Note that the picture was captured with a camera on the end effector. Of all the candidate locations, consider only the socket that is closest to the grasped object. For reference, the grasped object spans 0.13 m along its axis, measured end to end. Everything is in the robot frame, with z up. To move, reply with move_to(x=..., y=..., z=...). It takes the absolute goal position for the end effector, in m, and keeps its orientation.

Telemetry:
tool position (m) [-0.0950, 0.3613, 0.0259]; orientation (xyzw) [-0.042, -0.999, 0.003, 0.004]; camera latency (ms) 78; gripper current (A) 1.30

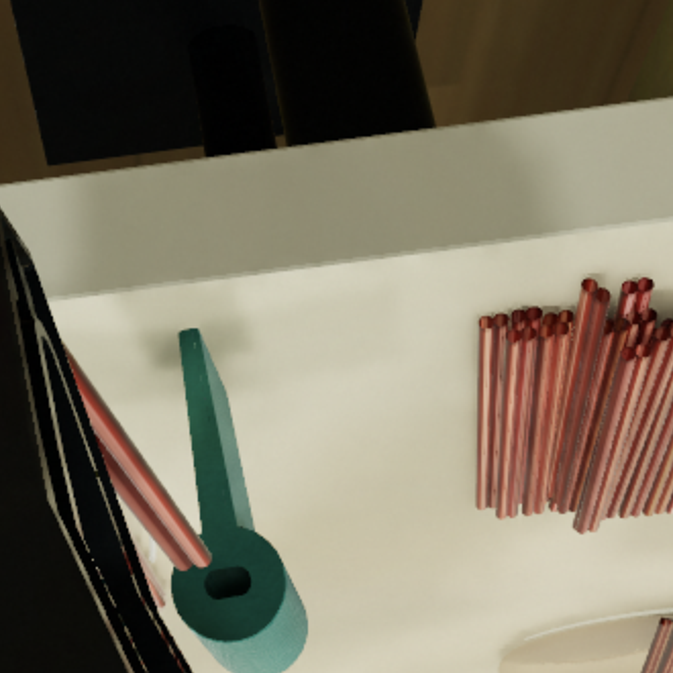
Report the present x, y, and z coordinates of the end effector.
[-0.0950, 0.3613, 0.0259]
